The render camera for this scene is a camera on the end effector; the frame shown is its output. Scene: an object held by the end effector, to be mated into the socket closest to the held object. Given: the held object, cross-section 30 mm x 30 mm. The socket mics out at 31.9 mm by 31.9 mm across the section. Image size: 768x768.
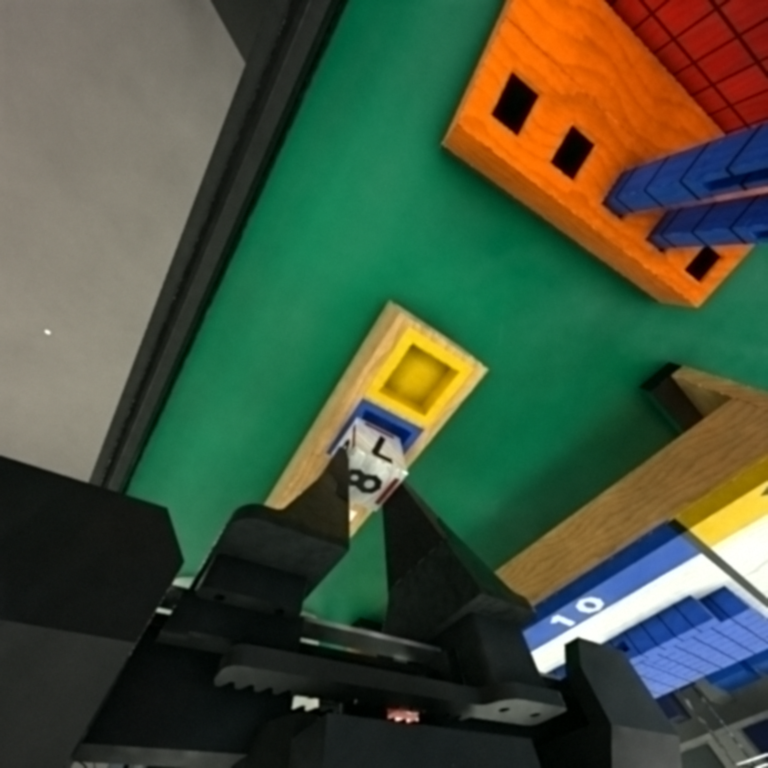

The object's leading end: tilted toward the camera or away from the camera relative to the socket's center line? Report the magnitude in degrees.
away, 1°

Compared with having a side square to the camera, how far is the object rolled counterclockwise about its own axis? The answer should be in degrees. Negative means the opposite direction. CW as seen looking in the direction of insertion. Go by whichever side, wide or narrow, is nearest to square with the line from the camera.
-33

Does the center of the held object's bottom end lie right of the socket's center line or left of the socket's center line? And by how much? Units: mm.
left, 5.8 mm

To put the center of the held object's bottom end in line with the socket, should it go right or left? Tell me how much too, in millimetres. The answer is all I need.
right, 5.8 mm

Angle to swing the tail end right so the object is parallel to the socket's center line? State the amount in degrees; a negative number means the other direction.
1

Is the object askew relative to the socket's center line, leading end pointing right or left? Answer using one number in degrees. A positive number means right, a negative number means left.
1
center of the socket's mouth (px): (375, 441)
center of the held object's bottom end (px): (365, 445)
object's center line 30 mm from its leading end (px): (366, 483)
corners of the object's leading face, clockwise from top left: (357, 416), (399, 438), (373, 472), (331, 453)
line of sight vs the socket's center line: 37°
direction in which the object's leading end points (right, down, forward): [-0.08, -0.40, 0.91]
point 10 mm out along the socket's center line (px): (376, 452)

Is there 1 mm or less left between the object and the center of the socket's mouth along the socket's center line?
yes
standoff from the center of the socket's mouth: 1.0 mm
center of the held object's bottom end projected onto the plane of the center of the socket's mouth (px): (365, 444)
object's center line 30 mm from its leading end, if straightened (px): (367, 483)
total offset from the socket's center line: 6.1 mm
